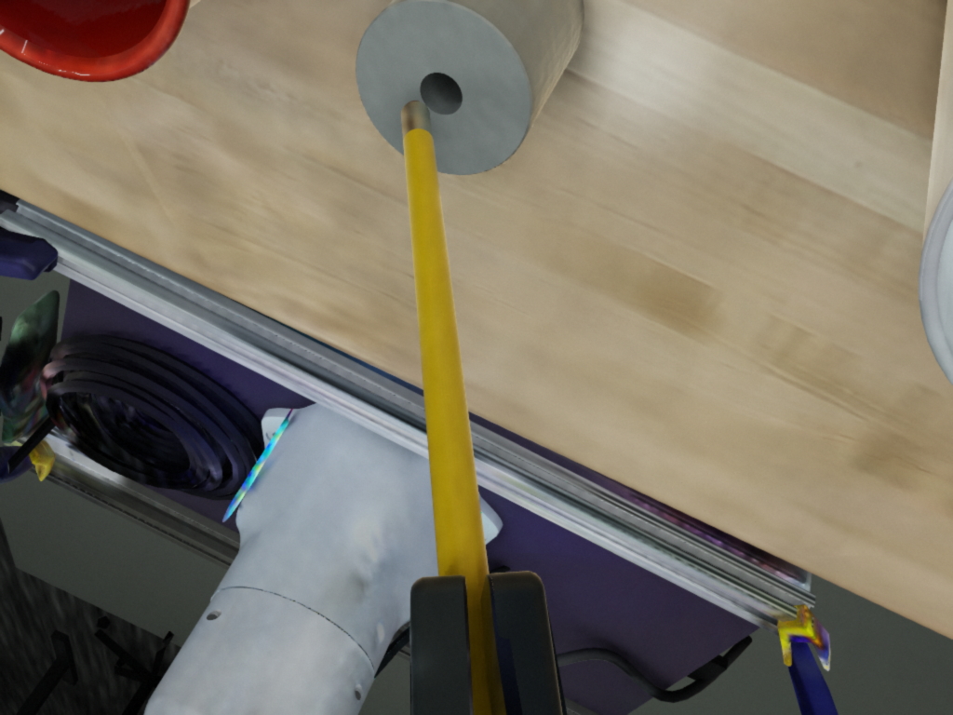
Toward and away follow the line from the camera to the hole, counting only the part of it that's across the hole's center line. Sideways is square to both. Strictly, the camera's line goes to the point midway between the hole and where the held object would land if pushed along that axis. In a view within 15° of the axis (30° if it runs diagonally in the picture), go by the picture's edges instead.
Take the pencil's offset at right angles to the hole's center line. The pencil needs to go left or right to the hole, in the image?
Right
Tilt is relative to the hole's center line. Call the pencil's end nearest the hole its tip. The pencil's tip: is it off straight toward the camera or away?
Away, by 16°.
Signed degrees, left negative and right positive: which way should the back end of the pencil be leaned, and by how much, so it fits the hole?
-20°
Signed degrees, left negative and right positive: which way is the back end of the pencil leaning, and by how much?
+20°
